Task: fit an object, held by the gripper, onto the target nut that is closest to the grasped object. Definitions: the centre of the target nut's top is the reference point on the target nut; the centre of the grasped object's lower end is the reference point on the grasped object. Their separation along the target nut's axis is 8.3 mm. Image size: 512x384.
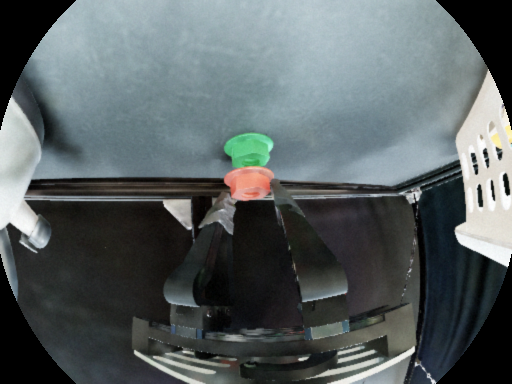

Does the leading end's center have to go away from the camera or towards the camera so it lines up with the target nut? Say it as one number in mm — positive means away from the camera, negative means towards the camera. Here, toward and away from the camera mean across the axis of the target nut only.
-6.4
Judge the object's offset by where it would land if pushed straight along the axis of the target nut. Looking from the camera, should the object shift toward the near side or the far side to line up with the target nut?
Near side
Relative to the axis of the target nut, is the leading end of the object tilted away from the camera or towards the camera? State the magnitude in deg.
away, 5°
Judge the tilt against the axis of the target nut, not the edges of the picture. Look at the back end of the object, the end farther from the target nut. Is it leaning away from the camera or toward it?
Toward it
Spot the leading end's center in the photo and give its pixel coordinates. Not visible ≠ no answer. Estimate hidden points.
(248, 177)
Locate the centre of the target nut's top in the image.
(250, 162)
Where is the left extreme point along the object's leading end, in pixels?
(224, 180)
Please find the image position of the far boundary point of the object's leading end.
(250, 186)
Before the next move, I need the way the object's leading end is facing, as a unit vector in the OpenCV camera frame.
[-0.11, -0.94, 0.33]
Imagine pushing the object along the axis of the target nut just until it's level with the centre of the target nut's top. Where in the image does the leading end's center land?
(247, 166)
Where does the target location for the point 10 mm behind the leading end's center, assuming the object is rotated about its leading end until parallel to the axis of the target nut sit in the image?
(250, 191)
